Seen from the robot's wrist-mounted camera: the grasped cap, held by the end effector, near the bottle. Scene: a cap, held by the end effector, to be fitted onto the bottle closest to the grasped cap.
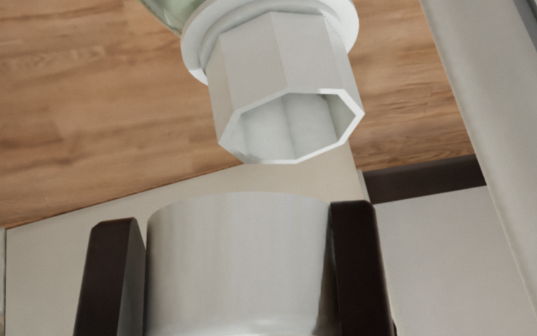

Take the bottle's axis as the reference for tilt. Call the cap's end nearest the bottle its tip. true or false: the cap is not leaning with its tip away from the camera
true
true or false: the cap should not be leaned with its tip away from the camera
false
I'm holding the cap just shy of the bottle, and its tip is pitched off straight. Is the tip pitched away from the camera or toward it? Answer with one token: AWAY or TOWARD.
TOWARD
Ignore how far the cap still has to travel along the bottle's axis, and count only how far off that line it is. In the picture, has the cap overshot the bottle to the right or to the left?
It has overshot to the left.
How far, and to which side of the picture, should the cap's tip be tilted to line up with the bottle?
8.7° to the left
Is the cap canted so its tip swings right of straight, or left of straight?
Right
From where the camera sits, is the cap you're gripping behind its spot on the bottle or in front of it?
Behind
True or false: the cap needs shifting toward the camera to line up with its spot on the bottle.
True
